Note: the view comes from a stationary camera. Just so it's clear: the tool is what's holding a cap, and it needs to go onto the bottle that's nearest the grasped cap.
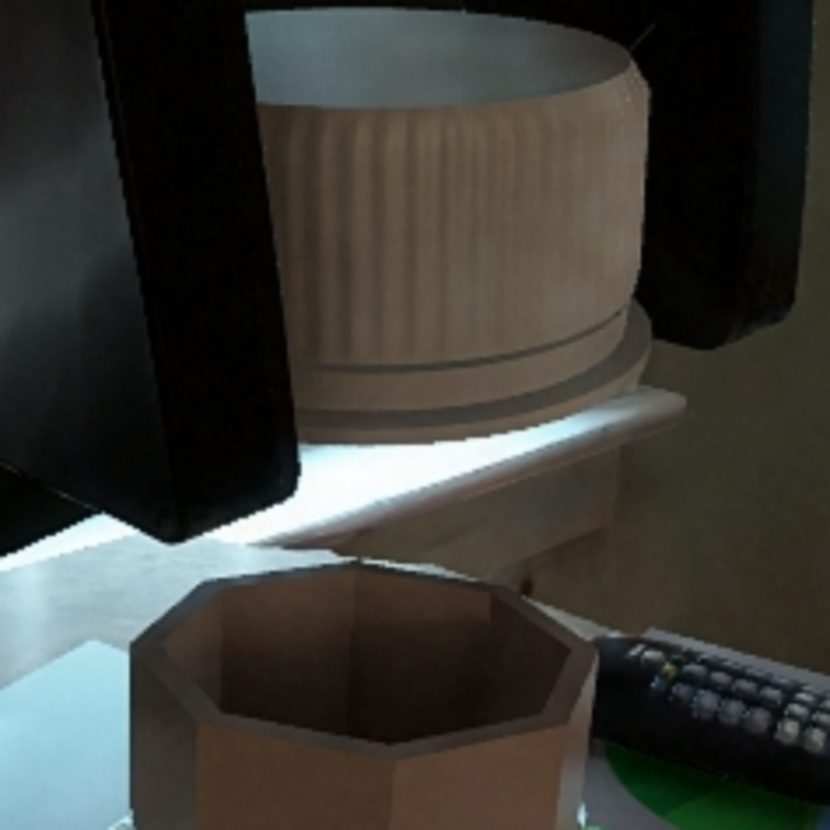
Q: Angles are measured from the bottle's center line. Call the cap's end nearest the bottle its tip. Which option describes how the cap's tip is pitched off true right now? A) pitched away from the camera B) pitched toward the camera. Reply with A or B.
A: A

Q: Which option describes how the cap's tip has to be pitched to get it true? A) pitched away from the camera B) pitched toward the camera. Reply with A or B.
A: B

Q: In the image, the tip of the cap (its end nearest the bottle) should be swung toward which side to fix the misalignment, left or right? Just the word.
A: left

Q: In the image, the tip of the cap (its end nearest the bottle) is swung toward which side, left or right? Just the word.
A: right

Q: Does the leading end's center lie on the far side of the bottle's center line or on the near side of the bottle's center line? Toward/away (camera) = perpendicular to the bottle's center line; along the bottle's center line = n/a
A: Far side

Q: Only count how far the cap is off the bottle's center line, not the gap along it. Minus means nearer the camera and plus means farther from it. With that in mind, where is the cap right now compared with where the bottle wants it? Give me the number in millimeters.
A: +12 mm

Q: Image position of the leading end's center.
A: (378, 339)

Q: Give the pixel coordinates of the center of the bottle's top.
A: (371, 646)

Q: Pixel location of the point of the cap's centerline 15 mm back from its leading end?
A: (372, 62)

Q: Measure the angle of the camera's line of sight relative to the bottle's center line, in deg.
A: 66°

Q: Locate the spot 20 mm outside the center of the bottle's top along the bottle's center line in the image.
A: (396, 263)

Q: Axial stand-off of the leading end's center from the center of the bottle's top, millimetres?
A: 14 mm

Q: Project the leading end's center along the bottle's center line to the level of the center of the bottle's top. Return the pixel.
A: (364, 563)
